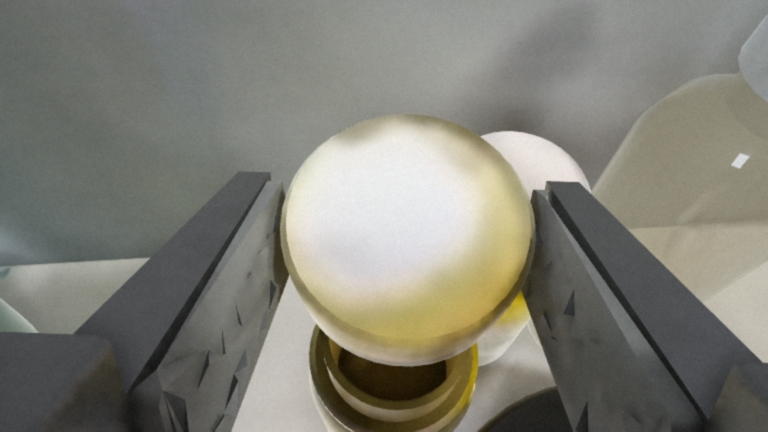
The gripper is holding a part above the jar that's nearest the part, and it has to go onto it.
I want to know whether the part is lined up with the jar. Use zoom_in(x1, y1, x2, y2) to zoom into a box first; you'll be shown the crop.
zoom_in(260, 72, 620, 432)
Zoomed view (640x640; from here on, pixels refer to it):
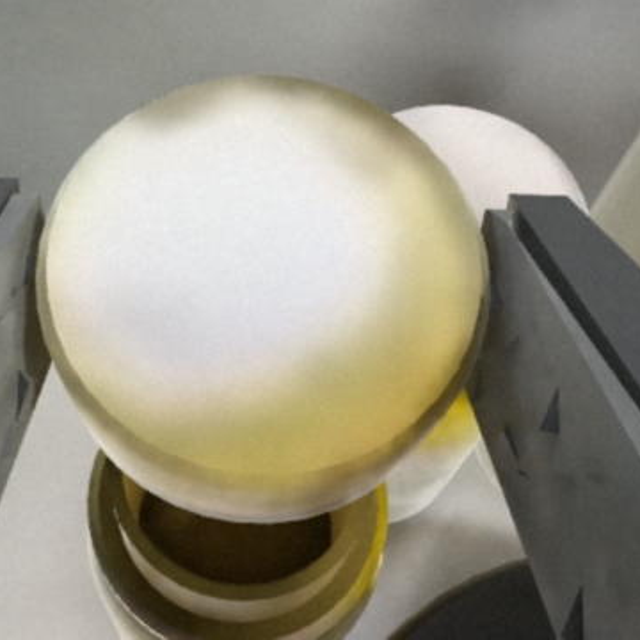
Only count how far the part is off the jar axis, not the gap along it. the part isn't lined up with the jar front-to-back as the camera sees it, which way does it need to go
forward, toward the camera
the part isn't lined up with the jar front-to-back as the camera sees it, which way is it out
back, away from the camera
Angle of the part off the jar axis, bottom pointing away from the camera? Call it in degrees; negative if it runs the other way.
8.3
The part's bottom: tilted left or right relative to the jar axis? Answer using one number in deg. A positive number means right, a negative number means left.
0.1
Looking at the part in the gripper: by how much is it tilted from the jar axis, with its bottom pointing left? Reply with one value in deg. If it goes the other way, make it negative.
-0.1
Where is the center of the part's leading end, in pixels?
(256, 325)
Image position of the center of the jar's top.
(241, 460)
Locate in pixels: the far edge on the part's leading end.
(273, 158)
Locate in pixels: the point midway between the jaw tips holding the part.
(257, 283)
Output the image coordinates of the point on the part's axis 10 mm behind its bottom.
(260, 279)
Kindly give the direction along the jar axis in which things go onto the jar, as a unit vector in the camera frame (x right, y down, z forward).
[-0.01, 0.53, 0.85]
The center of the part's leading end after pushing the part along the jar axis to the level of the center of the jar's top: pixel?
(246, 413)
